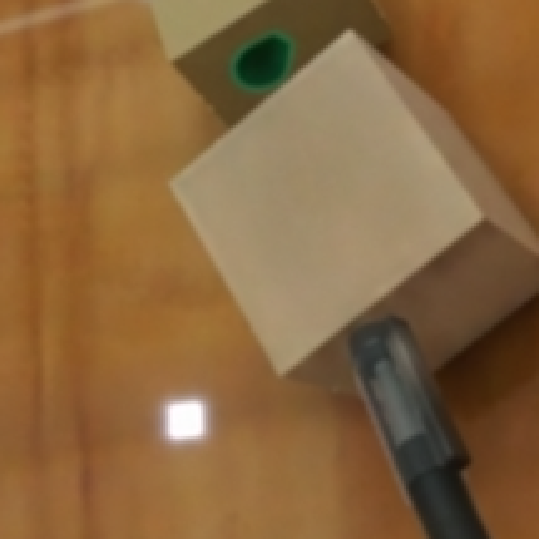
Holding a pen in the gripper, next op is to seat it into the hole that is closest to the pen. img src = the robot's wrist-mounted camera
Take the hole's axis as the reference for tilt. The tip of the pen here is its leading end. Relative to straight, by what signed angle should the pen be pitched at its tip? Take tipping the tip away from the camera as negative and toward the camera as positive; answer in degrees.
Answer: +2°
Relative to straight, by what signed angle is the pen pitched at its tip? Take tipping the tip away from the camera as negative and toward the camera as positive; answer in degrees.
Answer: -2°
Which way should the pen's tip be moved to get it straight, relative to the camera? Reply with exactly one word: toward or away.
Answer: toward
